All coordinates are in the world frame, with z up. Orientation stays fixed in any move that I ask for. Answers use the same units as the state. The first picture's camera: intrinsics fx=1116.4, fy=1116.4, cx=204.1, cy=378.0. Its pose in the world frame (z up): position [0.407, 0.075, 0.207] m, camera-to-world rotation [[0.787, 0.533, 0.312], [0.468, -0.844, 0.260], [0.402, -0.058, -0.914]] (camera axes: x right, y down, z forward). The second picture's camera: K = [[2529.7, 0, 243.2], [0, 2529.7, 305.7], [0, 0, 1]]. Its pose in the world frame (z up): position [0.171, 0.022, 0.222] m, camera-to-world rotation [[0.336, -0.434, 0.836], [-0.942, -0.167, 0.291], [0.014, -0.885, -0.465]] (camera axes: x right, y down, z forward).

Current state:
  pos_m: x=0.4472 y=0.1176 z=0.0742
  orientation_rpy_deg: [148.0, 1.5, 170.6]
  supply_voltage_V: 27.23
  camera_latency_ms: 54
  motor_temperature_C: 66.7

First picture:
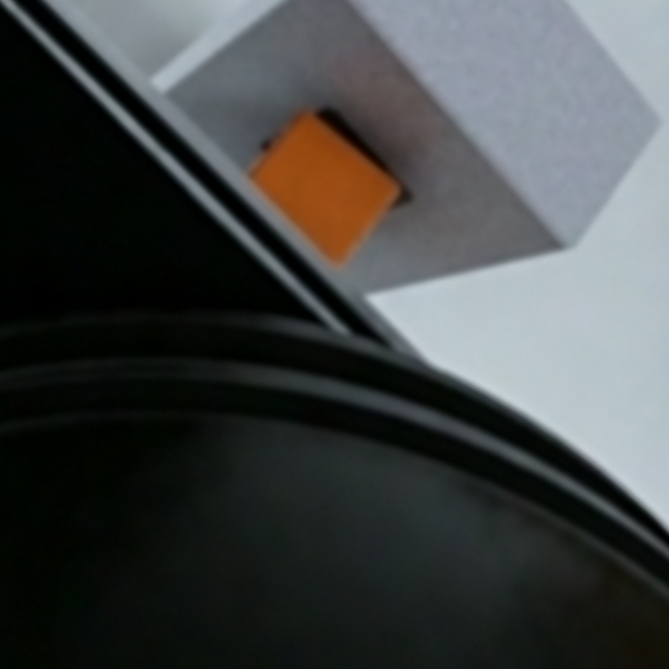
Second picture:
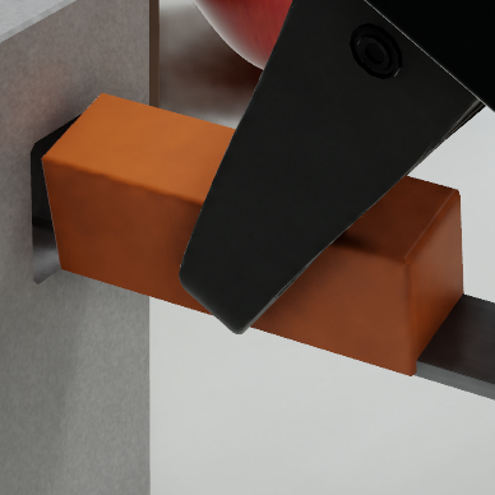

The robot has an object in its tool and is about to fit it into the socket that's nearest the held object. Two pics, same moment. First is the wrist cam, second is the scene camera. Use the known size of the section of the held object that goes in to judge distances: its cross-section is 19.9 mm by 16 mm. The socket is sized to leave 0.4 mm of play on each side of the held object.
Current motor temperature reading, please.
66.7 C
